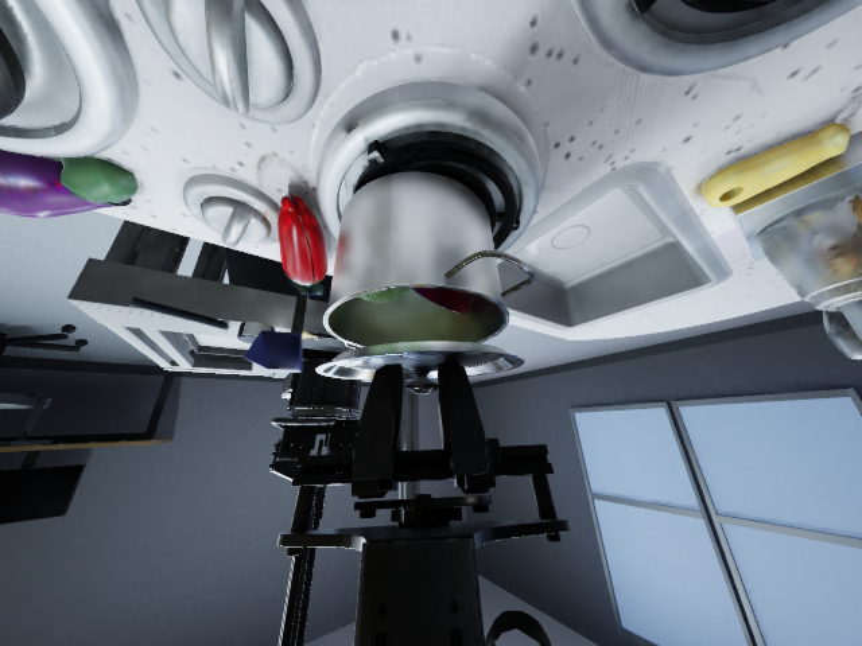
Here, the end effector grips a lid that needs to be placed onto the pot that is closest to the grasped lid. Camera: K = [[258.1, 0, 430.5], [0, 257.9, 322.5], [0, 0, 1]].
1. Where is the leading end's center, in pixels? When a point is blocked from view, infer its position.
(421,360)
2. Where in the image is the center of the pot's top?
(418,330)
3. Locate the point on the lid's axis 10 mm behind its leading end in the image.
(422,380)
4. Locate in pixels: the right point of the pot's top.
(506,328)
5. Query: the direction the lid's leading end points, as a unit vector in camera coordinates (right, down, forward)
[-0.04, -0.95, 0.30]
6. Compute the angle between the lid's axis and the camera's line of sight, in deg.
81
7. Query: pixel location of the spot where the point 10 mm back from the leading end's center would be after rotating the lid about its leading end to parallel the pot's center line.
(422,380)
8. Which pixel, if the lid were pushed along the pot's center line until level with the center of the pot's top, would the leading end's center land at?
(421,330)
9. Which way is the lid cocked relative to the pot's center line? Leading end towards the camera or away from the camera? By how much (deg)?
4° towards
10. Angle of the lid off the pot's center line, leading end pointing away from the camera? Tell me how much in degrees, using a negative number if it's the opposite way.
-4
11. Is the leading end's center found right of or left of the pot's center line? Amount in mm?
1 mm right
